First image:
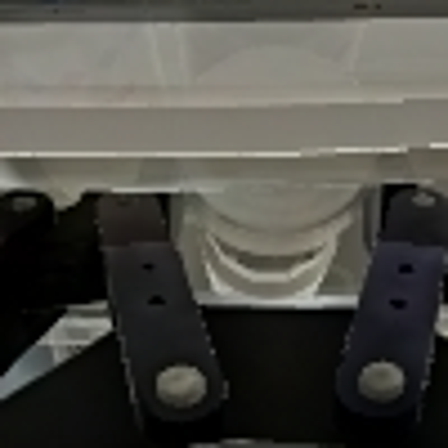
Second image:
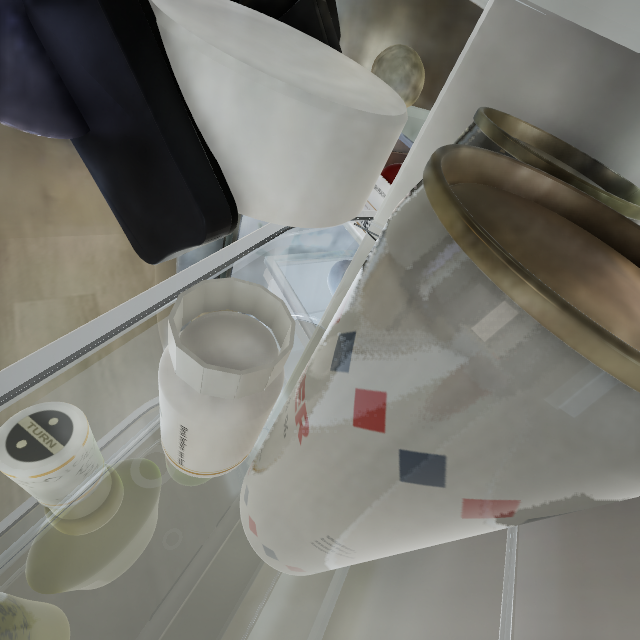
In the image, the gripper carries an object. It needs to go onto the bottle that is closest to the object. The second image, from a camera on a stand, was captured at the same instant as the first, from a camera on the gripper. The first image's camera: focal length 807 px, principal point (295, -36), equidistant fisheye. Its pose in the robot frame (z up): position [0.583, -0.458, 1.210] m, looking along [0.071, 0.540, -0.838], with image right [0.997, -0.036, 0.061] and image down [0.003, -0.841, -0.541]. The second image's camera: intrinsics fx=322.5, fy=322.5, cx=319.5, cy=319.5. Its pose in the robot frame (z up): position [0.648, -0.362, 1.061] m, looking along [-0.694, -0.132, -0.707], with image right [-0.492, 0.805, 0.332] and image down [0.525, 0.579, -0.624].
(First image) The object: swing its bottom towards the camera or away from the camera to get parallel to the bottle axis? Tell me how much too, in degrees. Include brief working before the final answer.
Bottom at (275, 164)
10 mm back along its center line: (276, 149)
If it were straight, that would be at (277, 149)
The difference has a component of 0.6 px away from the camera
At about 4.25 px/mm, that's 0.6 / 4.25 = 0.1 mm
Its tail end leans asin(0.1 / 10) = 1° that way, so its bottom points towards the camera
=> 1 deg away
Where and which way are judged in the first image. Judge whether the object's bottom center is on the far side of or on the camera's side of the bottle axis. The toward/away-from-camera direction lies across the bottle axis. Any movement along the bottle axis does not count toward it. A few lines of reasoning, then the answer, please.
The first image: bottom at (275, 164), bottle at (270, 209)
The second image: bottom at (265, 159), bottle at (236, 320)
Let g be the gap along the axis, d the offset away from the first image's camera, and s the offset to the right in the first image
s ≈ -0.2 mm
In the first image it looks 10.6 mm out along the axis: 0.27 g + 0.96 d = 10.6
In the second image it looks 32.9 mm out along the axis: 0.64 g - 0.48 d - 0.6 s = 32.9
Solving: g = 49.1 mm, d = -2.8 mm
=> camera's side
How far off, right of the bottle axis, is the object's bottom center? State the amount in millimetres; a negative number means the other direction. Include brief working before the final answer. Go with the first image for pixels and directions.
Bottom at (275, 164), bottle at (270, 209)
Gap along the axis ≈ 49.2 mm
Pushed straight on, it lands at (269, 218)
Its miss has a component of 0.7 px left
Scale that way ≈ 3.48 px/mm
Offset = 0.7 / 3.48 = 0.2 mm
=> -0.2
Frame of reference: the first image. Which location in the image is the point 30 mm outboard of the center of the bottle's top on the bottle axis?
(274, 178)
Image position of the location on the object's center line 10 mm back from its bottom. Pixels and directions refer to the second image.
(278, 106)
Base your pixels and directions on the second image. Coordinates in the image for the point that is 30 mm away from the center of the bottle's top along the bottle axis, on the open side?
(255, 243)
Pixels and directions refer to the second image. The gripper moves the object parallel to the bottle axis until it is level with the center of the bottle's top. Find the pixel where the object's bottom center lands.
(231, 314)
